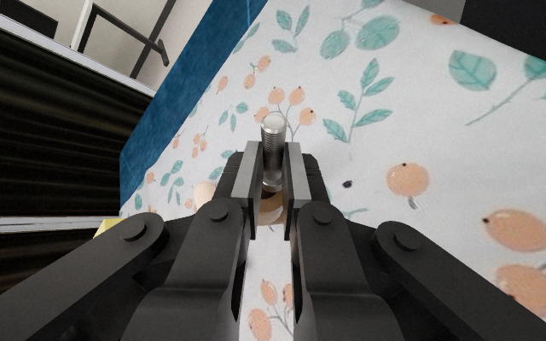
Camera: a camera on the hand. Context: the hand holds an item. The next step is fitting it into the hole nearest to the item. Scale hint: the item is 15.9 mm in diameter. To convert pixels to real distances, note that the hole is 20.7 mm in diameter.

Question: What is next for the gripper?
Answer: Tilt the item's rear end 5° right, pivoting on its leading end. Move the item 6 mm left. Then guide it straight in.
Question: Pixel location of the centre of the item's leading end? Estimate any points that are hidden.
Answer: (272, 180)
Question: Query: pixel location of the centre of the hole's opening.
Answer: (262, 182)
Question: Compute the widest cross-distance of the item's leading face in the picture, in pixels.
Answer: 27
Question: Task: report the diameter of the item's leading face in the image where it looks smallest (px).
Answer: 24
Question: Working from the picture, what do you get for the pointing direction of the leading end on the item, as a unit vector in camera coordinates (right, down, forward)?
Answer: [-0.01, 0.48, 0.88]
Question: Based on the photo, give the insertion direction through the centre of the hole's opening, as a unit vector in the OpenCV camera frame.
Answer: [-0.10, 0.49, 0.87]
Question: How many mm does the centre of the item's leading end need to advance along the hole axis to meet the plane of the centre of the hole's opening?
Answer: 2 mm
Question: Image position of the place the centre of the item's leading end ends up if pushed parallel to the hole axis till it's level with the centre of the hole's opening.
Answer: (272, 182)
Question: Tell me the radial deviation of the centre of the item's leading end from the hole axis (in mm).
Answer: 6
